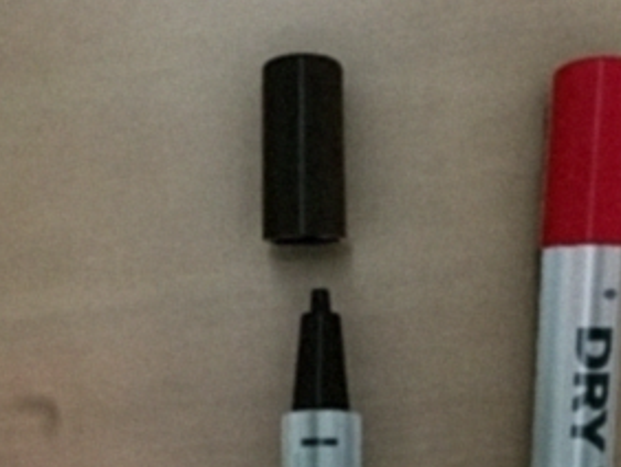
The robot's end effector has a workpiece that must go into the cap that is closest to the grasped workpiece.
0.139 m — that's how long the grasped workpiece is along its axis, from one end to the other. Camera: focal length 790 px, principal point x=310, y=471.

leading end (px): x=320, y=290
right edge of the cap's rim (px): x=341, y=240
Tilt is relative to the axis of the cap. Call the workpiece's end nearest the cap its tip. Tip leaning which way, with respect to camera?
Away from the camera.
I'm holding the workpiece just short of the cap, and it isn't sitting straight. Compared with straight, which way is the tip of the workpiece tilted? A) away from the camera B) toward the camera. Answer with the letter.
A
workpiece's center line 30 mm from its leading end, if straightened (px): x=322, y=440
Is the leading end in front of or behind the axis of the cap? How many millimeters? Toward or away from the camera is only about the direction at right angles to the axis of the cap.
Hard to tell from this view: probably between 1.0 mm in front and 15.0 mm behind. A closer look or another angle would help.
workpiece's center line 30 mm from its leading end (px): x=321, y=441
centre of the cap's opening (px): x=304, y=240
